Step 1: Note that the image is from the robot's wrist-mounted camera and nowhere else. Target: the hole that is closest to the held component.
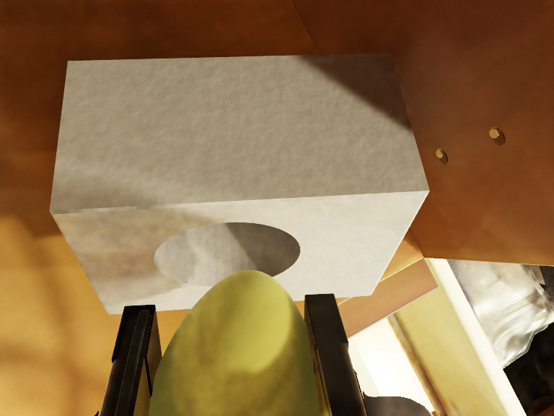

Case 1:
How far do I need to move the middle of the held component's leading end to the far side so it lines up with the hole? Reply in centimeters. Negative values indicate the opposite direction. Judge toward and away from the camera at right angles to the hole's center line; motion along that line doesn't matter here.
0.82
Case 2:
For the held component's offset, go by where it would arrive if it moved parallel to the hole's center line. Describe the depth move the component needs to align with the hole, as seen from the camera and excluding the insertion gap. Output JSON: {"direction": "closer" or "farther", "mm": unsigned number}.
{"direction": "farther", "mm": 8.2}
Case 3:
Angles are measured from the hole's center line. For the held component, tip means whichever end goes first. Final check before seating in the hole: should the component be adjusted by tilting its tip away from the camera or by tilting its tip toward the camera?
It should be adjusted by tilting its tip 3° toward the camera.
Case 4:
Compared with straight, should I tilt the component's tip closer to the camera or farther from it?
Closer to the camera.
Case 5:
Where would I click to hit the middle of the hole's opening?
[228, 258]
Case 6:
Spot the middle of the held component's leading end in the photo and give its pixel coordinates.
[254, 273]
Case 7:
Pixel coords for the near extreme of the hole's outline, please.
[224, 222]
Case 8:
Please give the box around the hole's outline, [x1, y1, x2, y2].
[154, 222, 300, 286]
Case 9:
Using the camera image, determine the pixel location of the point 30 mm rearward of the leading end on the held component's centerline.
[238, 398]
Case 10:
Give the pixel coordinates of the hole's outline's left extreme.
[155, 264]
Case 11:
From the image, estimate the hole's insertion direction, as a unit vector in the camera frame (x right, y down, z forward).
[-0.10, -0.86, 0.50]
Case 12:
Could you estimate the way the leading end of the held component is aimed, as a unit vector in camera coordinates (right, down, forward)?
[0.09, -0.82, 0.56]
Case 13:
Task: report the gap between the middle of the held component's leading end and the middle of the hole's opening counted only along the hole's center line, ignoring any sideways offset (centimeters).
0.88 cm
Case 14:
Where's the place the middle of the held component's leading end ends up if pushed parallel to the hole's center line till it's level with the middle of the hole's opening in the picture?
[251, 242]
